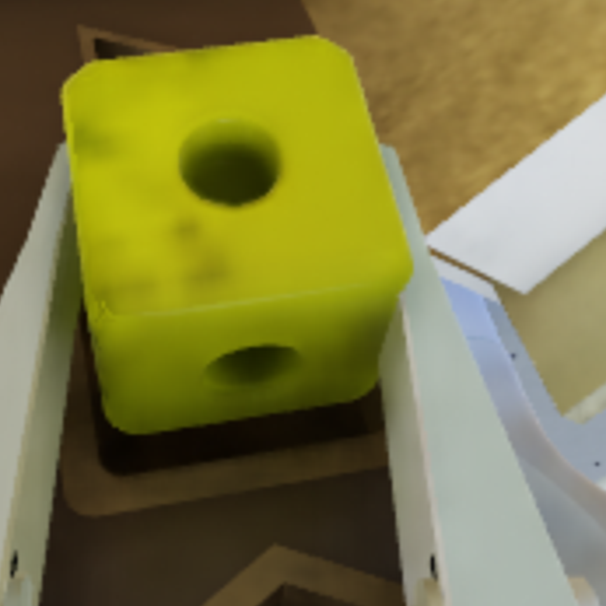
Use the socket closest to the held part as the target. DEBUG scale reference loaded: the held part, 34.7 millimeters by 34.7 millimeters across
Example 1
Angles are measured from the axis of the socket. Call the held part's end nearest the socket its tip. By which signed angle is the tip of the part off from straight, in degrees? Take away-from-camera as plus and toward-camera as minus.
+13°
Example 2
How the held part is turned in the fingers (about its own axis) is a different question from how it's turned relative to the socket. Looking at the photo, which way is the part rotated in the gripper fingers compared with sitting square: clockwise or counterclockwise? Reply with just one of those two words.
counterclockwise
